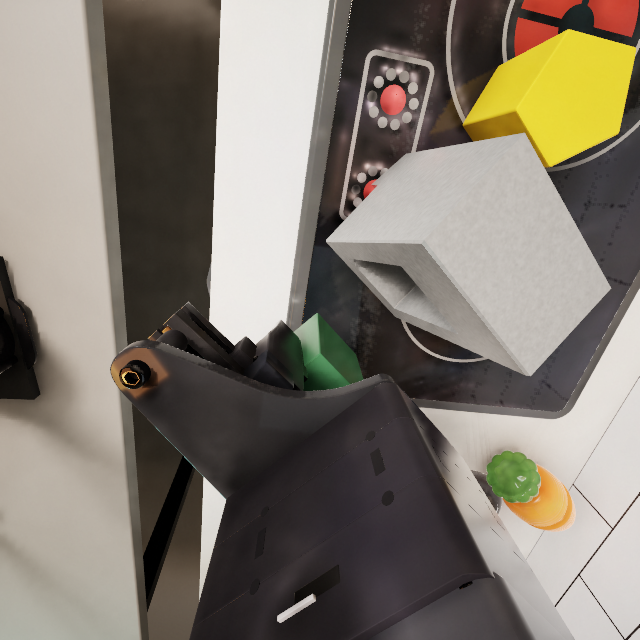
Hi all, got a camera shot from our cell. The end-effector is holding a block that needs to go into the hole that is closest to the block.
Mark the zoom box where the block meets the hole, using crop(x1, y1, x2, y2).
crop(260, 170, 550, 460)
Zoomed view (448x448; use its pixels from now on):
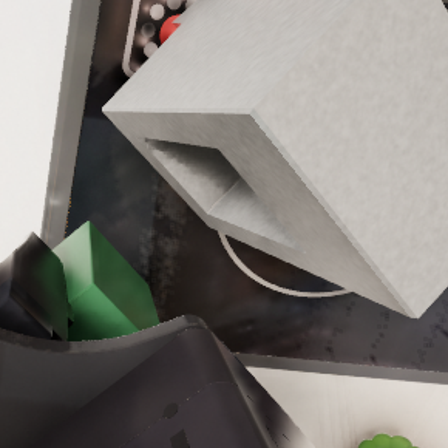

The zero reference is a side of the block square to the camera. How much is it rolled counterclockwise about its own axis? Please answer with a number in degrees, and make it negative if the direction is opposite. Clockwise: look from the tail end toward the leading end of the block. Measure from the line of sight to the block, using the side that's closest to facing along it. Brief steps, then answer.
Across its leading end, its midline runs from (90, 246) to (159, 320)
Square to the camera, that would run from (92, 241) to (160, 328)
So it's rolled about 24° clockwise
=> -24

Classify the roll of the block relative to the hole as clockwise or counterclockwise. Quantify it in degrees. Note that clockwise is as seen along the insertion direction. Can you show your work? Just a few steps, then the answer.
Across its leading end, its midline runs from (90, 246) to (159, 320)
Matched to the hole, that would run from (90, 247) to (159, 318)
So it's rolled about 4° counterclockwise
=> counterclockwise, 4°

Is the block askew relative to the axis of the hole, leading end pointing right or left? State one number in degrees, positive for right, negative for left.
+9

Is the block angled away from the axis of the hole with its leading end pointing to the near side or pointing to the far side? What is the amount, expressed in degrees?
near side, 12°

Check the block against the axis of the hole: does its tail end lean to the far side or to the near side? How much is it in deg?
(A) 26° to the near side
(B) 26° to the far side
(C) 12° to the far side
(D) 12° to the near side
C

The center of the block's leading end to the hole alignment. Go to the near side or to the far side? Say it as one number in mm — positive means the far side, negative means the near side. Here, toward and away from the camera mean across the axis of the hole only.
-3.4
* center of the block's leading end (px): (126, 284)
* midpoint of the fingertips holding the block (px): (64, 314)
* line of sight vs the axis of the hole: 77°
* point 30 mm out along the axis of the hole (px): (123, 282)
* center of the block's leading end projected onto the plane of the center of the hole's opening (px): (211, 192)
